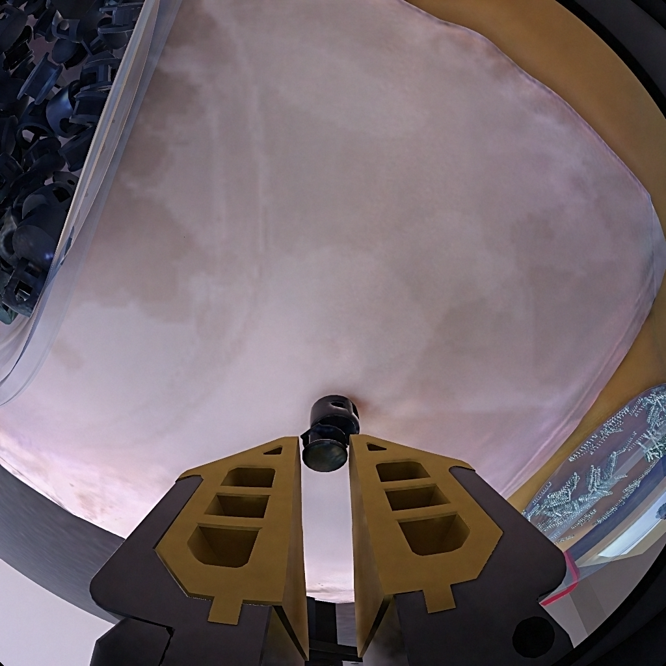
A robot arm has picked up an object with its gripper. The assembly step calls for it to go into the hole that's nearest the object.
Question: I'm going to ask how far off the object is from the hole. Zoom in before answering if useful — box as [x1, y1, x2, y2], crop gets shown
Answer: [260, 370, 380, 490]
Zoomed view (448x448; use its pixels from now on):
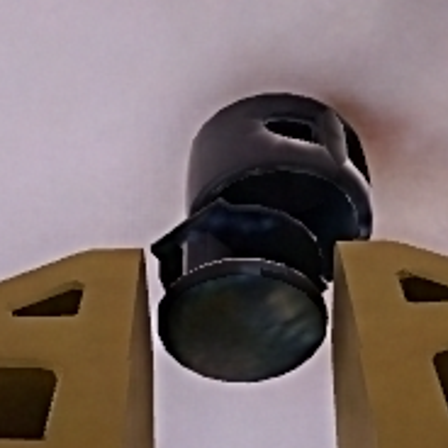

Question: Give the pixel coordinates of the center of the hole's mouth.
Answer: (280, 232)

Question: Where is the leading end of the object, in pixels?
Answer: (240, 262)

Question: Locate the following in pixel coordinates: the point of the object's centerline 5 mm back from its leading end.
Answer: (241, 306)

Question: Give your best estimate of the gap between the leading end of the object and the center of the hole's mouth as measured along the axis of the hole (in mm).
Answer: 6

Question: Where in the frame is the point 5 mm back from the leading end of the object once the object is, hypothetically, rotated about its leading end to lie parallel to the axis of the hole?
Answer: (241, 305)

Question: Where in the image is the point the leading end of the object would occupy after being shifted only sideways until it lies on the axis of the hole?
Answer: (283, 282)

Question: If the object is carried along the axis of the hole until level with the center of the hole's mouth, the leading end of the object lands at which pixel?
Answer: (239, 213)

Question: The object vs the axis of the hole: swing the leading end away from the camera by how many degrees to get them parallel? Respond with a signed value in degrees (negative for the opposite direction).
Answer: 1.4

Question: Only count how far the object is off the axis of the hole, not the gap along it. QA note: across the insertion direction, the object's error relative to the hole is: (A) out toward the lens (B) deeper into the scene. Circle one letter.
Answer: A

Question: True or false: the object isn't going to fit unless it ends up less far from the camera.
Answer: False

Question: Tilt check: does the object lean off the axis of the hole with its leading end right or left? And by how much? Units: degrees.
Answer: 0.4° left
